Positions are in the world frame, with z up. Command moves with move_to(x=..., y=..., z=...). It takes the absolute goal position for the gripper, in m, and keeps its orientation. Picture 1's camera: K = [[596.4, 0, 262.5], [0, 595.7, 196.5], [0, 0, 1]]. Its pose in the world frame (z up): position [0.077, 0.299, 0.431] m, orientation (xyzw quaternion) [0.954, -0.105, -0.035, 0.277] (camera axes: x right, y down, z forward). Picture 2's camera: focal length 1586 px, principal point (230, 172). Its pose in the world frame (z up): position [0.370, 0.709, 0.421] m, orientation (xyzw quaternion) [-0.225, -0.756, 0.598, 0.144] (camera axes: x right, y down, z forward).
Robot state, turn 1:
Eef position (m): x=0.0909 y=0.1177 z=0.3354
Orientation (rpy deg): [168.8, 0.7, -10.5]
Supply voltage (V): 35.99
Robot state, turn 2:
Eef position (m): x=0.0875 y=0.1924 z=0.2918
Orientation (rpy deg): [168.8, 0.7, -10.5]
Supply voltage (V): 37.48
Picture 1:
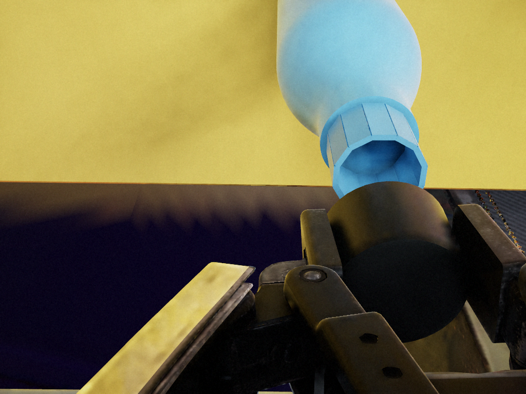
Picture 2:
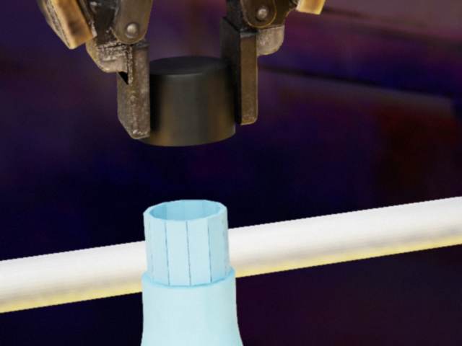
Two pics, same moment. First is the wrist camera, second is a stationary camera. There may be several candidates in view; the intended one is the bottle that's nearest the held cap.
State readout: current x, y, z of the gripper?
x=0.0875 y=0.1924 z=0.2918

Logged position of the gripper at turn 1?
x=0.0909 y=0.1177 z=0.3354
